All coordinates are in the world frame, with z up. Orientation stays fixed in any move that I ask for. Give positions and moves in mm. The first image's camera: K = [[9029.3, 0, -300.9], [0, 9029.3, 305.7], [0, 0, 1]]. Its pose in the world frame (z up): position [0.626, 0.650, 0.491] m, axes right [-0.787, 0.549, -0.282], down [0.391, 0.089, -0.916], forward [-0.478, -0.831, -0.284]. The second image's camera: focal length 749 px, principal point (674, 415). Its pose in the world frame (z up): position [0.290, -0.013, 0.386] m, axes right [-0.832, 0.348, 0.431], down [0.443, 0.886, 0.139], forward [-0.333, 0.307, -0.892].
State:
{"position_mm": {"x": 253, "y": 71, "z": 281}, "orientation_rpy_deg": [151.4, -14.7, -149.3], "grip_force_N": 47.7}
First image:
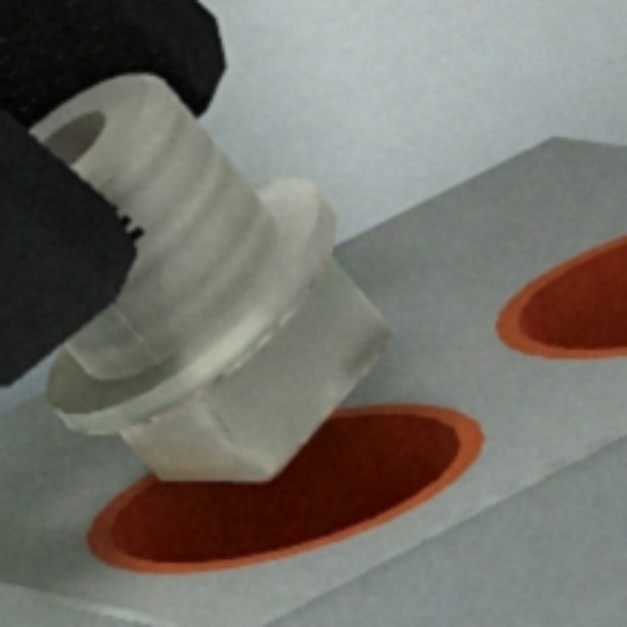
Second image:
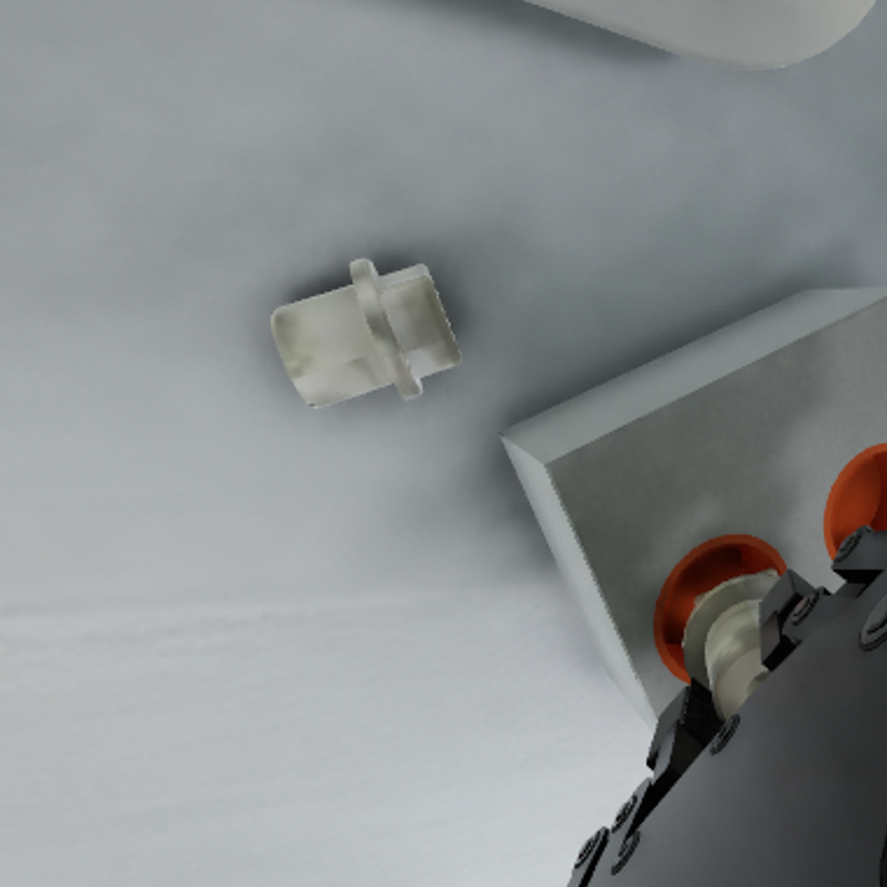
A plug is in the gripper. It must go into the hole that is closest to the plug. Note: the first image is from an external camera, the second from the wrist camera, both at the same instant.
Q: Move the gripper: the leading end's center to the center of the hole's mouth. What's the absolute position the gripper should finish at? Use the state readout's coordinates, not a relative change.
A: {"x": 255, "y": 71, "z": 275}
